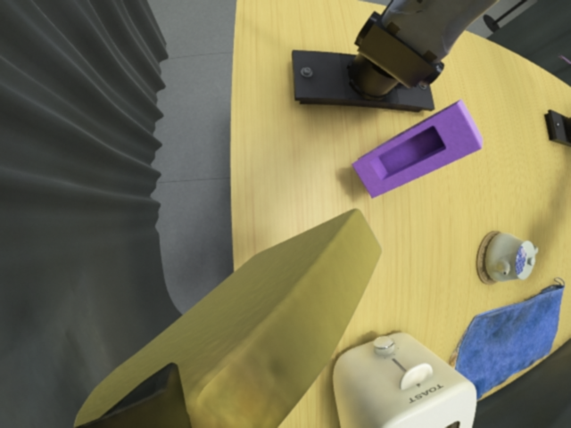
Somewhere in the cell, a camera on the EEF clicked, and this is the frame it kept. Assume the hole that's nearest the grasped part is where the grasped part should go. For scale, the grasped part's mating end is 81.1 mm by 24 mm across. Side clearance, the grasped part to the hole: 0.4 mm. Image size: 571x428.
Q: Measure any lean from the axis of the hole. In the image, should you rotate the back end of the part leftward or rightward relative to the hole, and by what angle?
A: Leftward, 9°
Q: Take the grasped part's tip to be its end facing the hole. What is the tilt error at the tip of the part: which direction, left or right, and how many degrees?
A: Left, 9°
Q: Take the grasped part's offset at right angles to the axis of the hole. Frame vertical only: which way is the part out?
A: Toward the bottom
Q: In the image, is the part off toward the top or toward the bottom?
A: Bottom
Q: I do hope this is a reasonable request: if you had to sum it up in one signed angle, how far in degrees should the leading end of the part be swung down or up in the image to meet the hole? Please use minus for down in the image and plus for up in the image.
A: +7°
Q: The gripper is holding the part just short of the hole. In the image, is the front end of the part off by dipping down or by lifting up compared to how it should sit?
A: down
